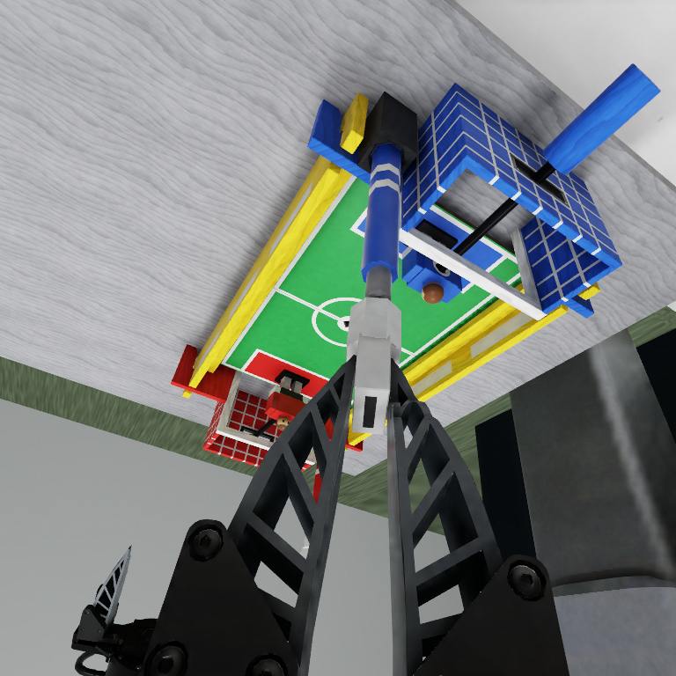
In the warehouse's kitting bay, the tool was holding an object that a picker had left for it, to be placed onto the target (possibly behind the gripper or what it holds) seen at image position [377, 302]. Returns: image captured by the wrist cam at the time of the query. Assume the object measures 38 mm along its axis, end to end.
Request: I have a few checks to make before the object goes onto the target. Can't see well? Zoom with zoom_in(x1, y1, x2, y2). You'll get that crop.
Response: zoom_in(320, 270, 450, 400)
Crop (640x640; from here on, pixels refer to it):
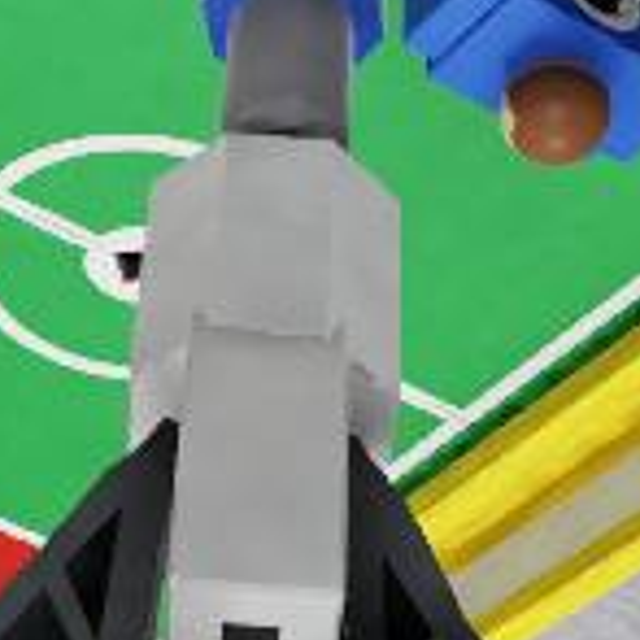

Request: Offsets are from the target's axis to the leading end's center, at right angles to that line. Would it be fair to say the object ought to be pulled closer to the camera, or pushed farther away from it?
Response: pulled

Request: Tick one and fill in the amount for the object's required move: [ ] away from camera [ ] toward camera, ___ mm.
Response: Toward camera, 4 mm

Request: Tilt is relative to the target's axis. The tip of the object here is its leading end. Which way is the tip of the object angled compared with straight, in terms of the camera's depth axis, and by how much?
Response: Away from the camera, 5°

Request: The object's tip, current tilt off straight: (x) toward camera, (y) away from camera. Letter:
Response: y

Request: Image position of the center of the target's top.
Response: [283, 159]

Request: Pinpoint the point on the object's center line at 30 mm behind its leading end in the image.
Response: [250, 587]

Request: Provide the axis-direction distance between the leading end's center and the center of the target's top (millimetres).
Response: 2 mm

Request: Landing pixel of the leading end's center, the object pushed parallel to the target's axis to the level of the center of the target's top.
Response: [273, 201]

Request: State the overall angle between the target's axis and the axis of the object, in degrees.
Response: 5°
